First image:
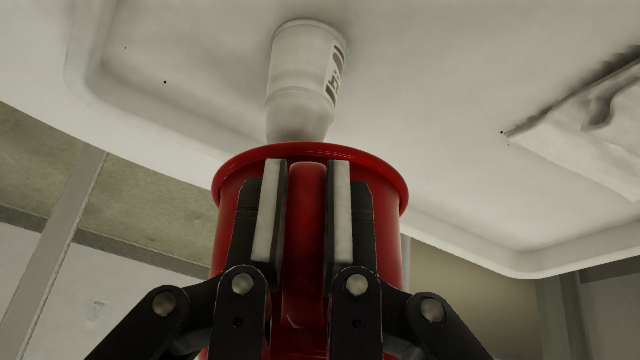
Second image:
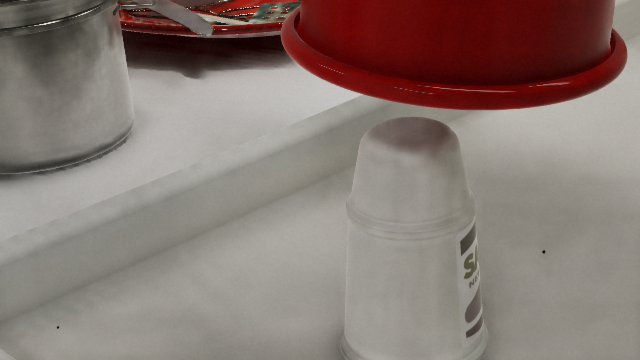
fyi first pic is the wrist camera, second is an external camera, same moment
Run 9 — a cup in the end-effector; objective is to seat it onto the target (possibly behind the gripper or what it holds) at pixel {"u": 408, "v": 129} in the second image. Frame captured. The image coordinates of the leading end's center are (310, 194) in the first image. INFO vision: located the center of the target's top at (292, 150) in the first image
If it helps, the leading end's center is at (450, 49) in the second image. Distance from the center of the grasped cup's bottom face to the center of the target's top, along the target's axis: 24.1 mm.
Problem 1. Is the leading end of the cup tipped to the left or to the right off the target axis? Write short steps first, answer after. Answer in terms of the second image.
Leading end at (450, 49)
10 mm back along its center line: (453, 13)
If it were straight, that would be at (450, 13)
The difference has a component of 3.6 px to the right
At about 3.78 px/mm, that's 3.6 / 3.78 = 1.0 mm
Its tail end leans asin(1.0 / 10) = 6° that way, so its leading end points to the left
Final answer: left
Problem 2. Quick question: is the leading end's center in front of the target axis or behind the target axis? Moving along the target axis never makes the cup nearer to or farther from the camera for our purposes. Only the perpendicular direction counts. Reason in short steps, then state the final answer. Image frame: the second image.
The second image: leading end at (450, 49), target at (408, 129)
The first image: leading end at (310, 194), target at (292, 150)
Let g be the gap along the axis, d the offset away from the second image's camera, and s the offset to the right in the second image
s ≈ 12.1 mm
In the second image it looks 21.2 mm out along the axis: 0.92 g + 0.39 d - 0.01 s = 21.2
In the first image it looks 19.2 mm out along the axis: 0.84 g - 0.51 d - 0.18 s = 19.2
Solving: g = 24.1 mm, d = -2.2 mm
Final answer: in front
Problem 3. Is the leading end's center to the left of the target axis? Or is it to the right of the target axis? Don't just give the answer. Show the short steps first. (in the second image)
Leading end at (450, 49), target at (408, 129)
Gap along the axis ≈ 24.1 mm
Pushed straight on, it lands at (452, 131)
Its miss has a component of 43.3 px to the right
Scale that way ≈ 3.58 px/mm
Offset = 43.3 / 3.58 = 12.1 mm
Final answer: right
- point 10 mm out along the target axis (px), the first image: (289, 167)
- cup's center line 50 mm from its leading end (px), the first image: (305, 298)
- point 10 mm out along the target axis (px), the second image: (407, 96)
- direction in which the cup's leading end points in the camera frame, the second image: [-0.03, 0.90, 0.44]
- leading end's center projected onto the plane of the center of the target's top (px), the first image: (316, 152)
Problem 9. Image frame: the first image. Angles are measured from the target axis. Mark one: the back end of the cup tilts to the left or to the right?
right
